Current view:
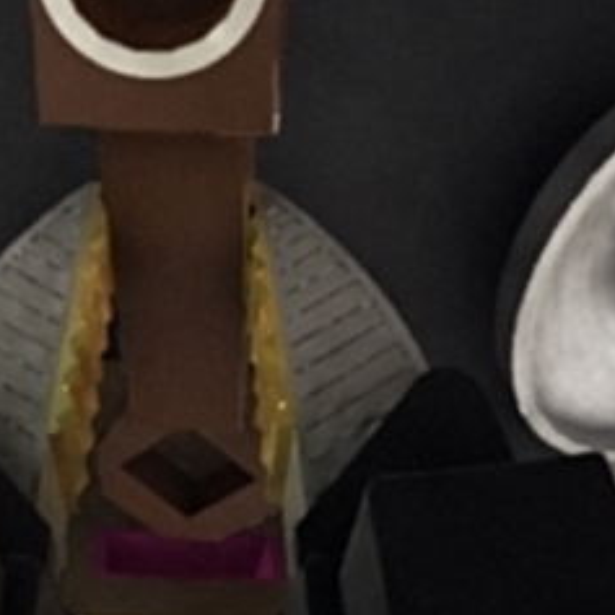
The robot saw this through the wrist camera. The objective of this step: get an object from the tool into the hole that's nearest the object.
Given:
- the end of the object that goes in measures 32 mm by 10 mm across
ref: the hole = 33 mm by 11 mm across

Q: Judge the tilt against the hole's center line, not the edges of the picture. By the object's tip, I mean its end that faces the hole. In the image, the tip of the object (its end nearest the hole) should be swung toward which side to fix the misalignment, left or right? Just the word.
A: left
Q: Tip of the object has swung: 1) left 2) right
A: 2
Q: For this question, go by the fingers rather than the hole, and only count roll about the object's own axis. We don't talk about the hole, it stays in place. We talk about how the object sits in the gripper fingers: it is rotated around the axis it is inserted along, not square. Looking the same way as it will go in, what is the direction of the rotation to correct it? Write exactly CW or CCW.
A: CCW
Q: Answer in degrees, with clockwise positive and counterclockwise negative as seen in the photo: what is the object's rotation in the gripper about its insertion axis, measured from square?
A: +9.1°
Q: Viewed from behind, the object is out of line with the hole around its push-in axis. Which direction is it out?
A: Clockwise
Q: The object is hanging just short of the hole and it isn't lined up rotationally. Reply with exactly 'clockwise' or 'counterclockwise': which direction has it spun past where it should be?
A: clockwise
